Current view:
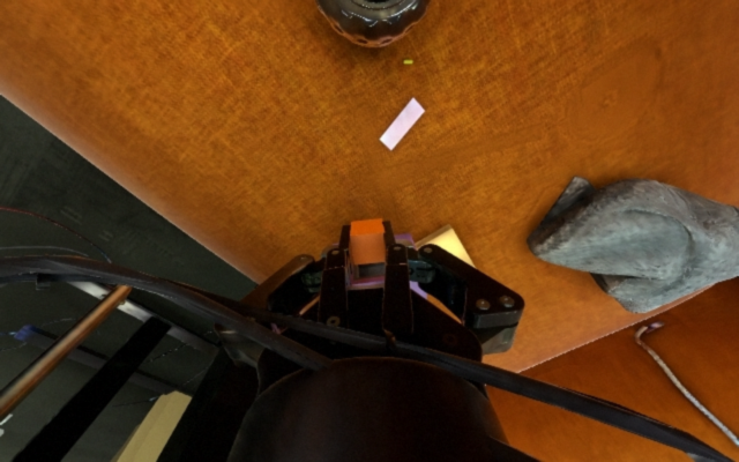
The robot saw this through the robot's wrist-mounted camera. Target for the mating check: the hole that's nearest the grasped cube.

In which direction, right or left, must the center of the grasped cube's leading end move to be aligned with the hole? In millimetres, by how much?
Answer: right, 1 mm
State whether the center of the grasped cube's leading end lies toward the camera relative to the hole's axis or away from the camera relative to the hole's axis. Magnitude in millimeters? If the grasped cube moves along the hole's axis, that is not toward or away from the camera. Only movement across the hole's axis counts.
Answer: toward, 4 mm
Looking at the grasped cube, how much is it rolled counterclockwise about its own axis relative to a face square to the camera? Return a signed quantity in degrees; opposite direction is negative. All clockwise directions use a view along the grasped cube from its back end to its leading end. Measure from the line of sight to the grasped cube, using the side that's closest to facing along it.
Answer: -1.5
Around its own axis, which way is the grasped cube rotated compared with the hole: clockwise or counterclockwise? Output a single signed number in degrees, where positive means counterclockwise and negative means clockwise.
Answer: -0.9
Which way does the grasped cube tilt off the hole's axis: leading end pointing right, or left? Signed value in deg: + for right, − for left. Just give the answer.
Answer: -2.6
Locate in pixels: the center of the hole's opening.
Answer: [372, 263]
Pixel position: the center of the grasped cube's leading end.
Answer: [370, 254]
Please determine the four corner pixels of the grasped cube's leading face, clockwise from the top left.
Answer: [355, 248], [384, 245], [387, 261], [354, 265]
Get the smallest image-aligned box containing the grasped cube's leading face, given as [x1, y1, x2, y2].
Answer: [354, 245, 387, 265]
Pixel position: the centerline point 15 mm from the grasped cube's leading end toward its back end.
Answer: [368, 238]
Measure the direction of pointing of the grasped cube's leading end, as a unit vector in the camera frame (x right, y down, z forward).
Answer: [0.10, 0.89, 0.44]
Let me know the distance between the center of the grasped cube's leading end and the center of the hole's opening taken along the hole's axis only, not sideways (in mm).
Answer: 13 mm
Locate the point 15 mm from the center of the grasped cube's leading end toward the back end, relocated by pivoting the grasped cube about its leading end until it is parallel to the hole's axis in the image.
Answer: [367, 239]
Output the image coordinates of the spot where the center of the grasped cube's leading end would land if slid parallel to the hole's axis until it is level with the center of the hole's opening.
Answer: [372, 267]
